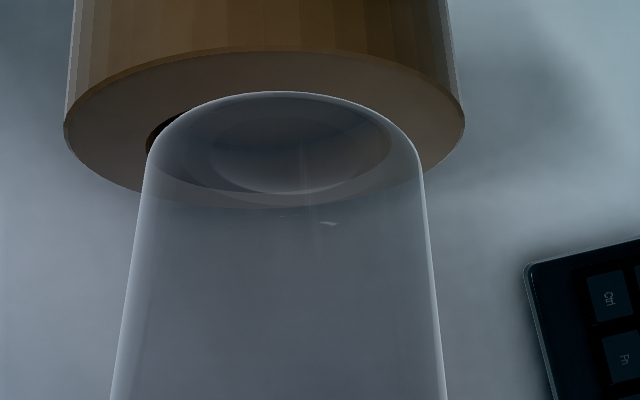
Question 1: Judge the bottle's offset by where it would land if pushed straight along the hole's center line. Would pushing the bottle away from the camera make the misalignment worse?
No
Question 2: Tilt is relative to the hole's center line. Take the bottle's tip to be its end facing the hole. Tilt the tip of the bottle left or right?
Left
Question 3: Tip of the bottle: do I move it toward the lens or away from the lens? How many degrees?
Toward the lens, 8°
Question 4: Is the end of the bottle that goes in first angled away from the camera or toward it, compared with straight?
away
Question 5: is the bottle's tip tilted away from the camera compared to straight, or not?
yes
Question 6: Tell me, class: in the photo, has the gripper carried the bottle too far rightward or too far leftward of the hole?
It has carried it too far rightward.
